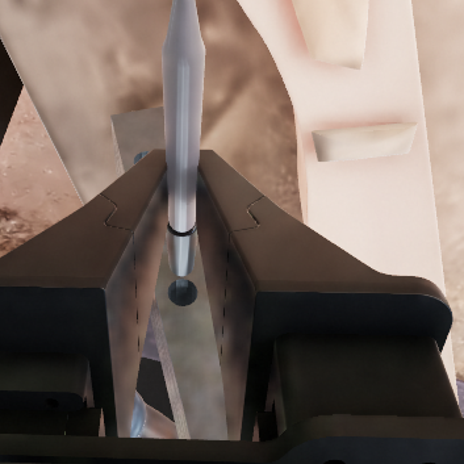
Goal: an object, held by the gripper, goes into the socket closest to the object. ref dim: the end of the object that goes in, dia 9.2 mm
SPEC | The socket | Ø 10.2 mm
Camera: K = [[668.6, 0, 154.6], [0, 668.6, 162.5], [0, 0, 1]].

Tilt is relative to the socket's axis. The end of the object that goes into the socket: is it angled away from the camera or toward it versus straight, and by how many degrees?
Away from the camera, 13°
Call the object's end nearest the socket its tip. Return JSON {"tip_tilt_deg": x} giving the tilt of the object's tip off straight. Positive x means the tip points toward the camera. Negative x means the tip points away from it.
{"tip_tilt_deg": -13}
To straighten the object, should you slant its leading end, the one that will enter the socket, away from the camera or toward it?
toward
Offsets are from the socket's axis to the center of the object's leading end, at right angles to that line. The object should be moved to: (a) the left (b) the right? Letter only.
b
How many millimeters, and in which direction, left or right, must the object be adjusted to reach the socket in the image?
1 mm, right
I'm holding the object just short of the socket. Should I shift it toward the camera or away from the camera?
I should shift it toward the camera.
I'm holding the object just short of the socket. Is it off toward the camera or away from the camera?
It's off away from the camera.
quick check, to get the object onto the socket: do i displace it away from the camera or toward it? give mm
toward the camera, 6 mm
